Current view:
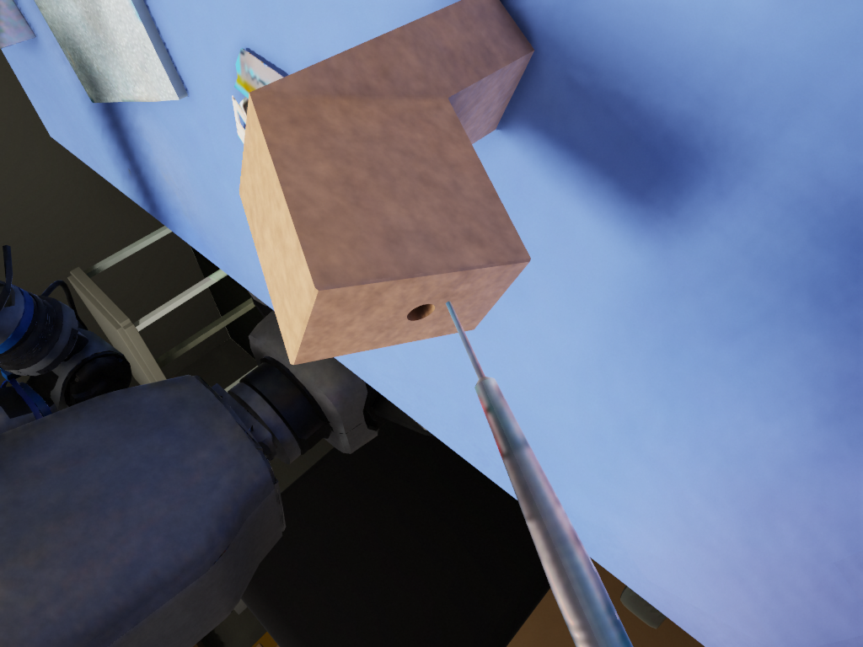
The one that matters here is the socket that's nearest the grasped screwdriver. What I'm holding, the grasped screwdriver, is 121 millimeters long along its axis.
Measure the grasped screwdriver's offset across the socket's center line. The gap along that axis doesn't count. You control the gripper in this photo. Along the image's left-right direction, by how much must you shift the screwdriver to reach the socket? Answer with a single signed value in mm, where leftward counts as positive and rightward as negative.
+6.3 mm

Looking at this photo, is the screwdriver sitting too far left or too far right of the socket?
It's sitting too far right.

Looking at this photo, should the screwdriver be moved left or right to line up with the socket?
It should be moved left.

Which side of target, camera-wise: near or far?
Near.
